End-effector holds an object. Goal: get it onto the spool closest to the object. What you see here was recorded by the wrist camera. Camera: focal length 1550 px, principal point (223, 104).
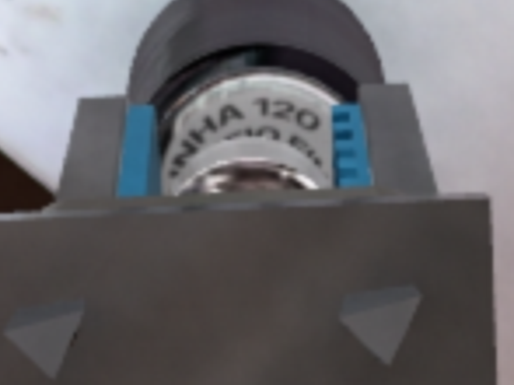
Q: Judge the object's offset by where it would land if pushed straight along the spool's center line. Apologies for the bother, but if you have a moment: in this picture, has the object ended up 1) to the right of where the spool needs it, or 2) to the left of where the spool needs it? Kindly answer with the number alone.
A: 2
